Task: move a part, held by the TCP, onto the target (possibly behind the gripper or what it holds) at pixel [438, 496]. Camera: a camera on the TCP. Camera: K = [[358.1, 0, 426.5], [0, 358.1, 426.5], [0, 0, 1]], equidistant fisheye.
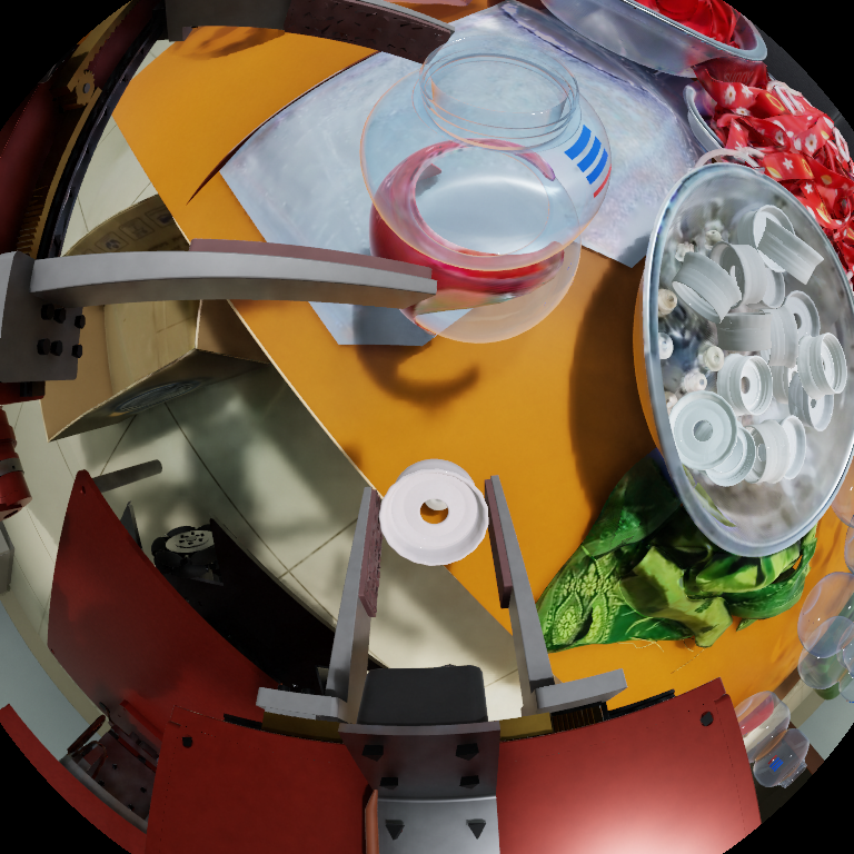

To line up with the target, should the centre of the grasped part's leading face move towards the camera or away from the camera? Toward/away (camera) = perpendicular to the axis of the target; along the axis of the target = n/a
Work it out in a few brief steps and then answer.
Leading end at (434, 499), target at (438, 496)
Gap along the axis ≈ 26.7 mm
Pushed straight on, it lands at (435, 484)
Its miss has a component of 12.1 px towards the camera
Scale that way ≈ 1.7 px/mm
Offset = 12.1 / 1.7 = 7.1 mm
So: Away
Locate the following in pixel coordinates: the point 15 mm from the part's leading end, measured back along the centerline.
(434, 512)
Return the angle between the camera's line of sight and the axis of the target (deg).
18
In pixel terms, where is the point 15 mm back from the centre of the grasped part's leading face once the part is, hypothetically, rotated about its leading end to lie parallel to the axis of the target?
(433, 509)
